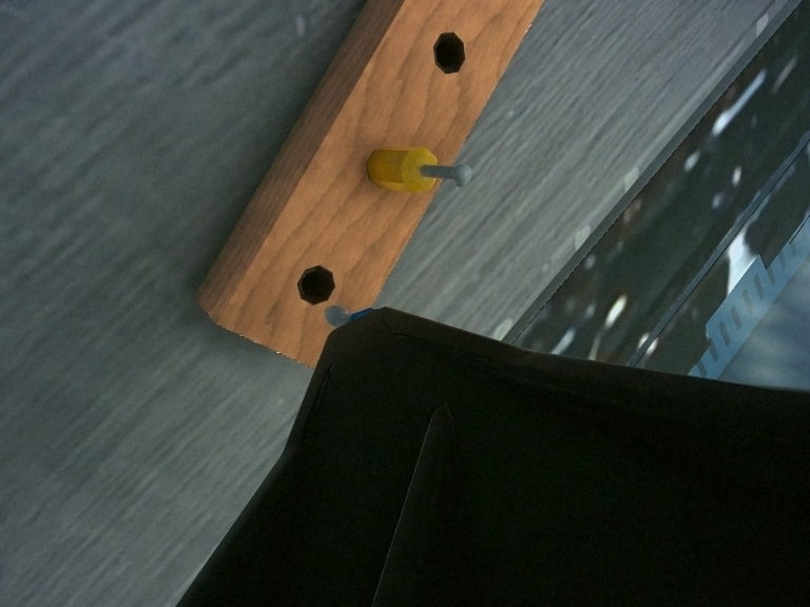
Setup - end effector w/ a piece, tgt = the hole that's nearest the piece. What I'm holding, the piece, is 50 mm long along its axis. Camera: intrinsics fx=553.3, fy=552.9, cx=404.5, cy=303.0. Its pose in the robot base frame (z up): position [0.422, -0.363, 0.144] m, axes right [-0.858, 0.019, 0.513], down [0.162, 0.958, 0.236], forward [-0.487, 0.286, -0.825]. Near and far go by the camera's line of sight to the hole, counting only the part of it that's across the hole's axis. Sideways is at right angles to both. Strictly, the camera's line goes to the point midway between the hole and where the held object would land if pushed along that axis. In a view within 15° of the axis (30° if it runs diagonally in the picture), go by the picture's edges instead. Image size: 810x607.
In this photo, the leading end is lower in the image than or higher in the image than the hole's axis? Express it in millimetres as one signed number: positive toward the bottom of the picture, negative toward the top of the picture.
+3.6
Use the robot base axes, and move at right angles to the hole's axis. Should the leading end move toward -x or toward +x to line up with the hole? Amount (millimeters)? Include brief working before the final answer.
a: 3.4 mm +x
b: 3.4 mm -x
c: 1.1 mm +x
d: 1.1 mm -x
Move toward the bottom of the picture ≈ -3.6 mm, along [0.60, 0.80, 0.00]
Move away from the viewer ≈ 1.6 mm, along [-0.80, 0.60, 0.00]
x: -3.6 × 0.6 + 1.6 × -0.8 = -3.4 mm
Answer: b
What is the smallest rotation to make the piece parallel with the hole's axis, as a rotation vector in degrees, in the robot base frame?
[0, 1, 0]
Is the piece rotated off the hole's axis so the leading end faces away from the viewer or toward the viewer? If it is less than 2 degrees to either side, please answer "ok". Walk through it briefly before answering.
If it were straight, the piece would be seen about 28° from end-on
It's seen about 28° from end-on
Its rear end leans 28 - 28 = 0°
Answer: ok
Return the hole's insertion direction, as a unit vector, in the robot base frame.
[0.00, 0.00, -1.00]
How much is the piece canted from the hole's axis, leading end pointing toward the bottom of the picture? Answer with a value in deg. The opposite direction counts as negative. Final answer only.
+1
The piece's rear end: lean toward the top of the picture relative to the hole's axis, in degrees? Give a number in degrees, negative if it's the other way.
+1
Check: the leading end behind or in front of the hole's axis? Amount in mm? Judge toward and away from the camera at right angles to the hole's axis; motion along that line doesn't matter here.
in front, 1.6 mm
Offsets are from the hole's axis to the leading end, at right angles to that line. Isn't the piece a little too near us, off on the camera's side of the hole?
Yes
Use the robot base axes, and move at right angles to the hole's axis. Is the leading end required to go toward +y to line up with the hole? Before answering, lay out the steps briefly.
Move toward the bottom of the picture ≈ -3.6 mm, along [0.60, 0.80, 0.00]
Move away from the viewer ≈ 1.6 mm, along [-0.80, 0.60, 0.00]
y: -3.6 × 0.8 + 1.6 × 0.6 = -1.9 mm
Answer: no
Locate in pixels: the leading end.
[327, 310]
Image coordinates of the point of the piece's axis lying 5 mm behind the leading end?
[337, 316]
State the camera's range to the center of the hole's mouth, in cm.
13.1 cm
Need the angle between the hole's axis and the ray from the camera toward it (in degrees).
25 degrees
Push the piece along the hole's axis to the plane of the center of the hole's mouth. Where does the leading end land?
[303, 295]
